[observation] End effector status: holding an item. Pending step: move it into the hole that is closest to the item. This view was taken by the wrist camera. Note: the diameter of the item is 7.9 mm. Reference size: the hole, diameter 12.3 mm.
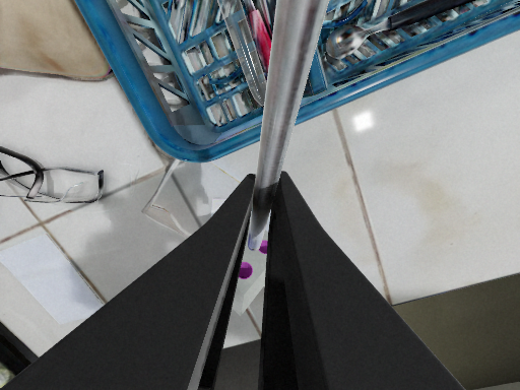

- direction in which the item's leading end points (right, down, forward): [-0.10, 0.59, 0.80]
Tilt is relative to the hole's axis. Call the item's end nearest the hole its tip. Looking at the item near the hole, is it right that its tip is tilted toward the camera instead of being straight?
No
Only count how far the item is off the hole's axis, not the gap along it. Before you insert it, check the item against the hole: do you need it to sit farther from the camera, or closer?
Farther
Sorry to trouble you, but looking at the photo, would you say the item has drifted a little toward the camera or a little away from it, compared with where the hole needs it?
toward
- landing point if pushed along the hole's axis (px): (248, 274)
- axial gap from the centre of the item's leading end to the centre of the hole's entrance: 39.8 mm
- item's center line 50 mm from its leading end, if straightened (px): (266, 178)
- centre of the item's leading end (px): (254, 244)
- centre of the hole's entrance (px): (244, 270)
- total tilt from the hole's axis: 11.7°
